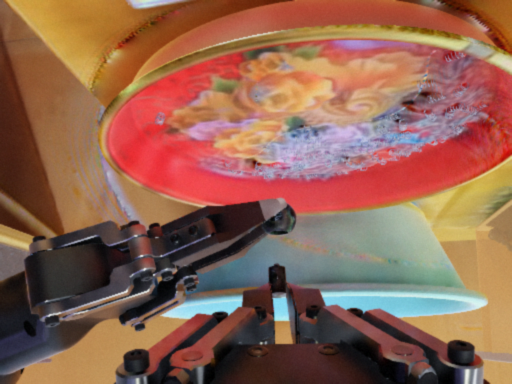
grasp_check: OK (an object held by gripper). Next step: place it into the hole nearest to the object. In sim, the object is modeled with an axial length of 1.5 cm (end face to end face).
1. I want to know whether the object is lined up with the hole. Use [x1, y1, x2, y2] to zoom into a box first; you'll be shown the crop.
[220, 200, 320, 300]
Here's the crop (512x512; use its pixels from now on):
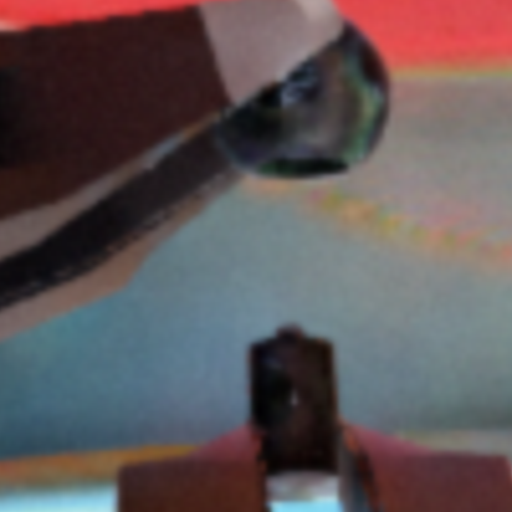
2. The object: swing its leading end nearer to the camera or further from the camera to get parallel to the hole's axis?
nearer
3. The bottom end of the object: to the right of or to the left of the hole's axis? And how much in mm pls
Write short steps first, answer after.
Leading end at (289, 328), hole at (302, 168)
Gap along the axis ≈ 15.6 mm
Pushed straight in, it lands at (284, 168)
Its miss has a component of 17.3 px to the left
Scale that way ≈ 10.37 px/mm
Offset = 17.3 / 10.37 = 1.7 mm
Final answer: 1.7 mm left
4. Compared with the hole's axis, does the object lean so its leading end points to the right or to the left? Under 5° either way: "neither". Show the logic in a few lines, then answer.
Leading end at (289, 328)
10 mm back along its center line: (294, 431)
If it were straight, that would be at (293, 435)
The difference has a component of 1.8 px to the right
At about 10.77 px/mm, that's 1.8 / 10.77 = 0.2 mm
Its back end leans asin(0.2 / 10) = 1° that way, so its leading end points to the left
Final answer: neither
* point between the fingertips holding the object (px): (294, 438)
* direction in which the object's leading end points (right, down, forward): [-0.03, -0.88, 0.48]
